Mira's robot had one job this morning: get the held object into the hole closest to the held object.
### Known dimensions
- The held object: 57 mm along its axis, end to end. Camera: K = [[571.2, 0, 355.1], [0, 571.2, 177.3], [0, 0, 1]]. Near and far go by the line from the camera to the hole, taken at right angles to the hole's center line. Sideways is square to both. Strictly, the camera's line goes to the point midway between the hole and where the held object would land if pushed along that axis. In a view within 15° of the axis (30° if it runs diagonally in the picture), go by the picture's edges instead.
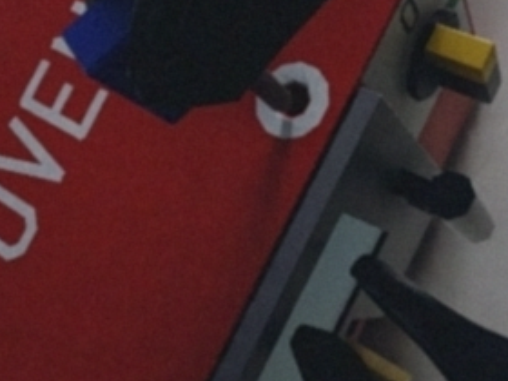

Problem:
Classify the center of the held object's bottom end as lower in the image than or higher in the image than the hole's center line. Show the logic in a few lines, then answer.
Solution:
Leading end at (288, 107), hole at (291, 100)
Gap along the axis ≈ 1.6 mm
Pushed straight in, it lands at (290, 109)
Its miss has a component of 8.2 px down in the image
Scale that way ≈ 3.92 px/mm
Offset = 8.2 / 3.92 = 2.1 mm
=> lower

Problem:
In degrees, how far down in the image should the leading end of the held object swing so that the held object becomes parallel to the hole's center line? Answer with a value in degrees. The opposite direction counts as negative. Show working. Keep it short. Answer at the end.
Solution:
Leading end at (288, 107)
10 mm back along its center line: (272, 92)
If it were straight, that would be at (270, 94)
The difference has a component of 2.5 px up in the image
At about 4.24 px/mm, that's 2.5 / 4.24 = 0.6 mm
Its back end leans asin(0.6 / 10) = 3° that way, so its leading end points down in the image
=> -3

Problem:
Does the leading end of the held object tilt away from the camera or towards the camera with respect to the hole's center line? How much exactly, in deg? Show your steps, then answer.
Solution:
Leading end at (288, 107)
10 mm back along its center line: (272, 92)
If it were straight, that would be at (270, 94)
The difference has a component of 0.1 px towards the camera
At about 3.63 px/mm, that's 0.1 / 3.63 = 0.0 mm
Its back end leans asin(0.0 / 10) = 0° that way
=> 0 deg
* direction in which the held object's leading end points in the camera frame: [0.27, 0.24, 0.93]
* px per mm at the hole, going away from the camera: 3.4
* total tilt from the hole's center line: 3 deg
